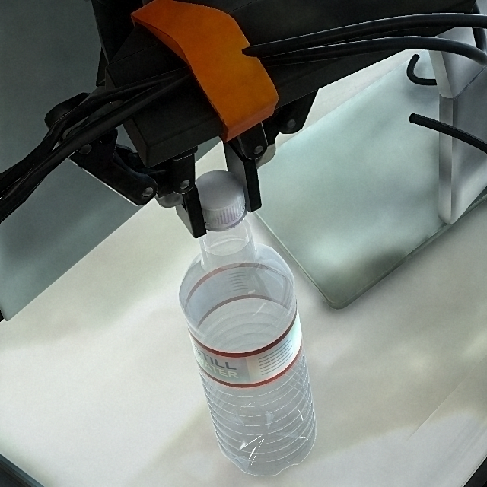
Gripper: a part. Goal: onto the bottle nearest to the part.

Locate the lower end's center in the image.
(220, 210)
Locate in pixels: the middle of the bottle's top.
(224, 234)
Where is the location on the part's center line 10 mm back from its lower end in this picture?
(218, 197)
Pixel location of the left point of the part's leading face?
(192, 216)
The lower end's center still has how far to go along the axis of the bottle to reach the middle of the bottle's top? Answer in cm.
1.55 cm
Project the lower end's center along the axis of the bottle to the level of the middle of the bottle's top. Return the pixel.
(224, 230)
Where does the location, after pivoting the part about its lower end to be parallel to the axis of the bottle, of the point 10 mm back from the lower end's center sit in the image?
(217, 197)
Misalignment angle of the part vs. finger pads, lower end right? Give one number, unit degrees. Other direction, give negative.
0
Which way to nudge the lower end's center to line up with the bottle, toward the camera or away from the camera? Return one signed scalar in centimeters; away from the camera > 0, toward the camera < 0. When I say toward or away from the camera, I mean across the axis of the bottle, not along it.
-0.24
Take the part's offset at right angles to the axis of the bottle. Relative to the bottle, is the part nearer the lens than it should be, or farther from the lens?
Farther
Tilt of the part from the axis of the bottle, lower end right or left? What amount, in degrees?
Left, 2°
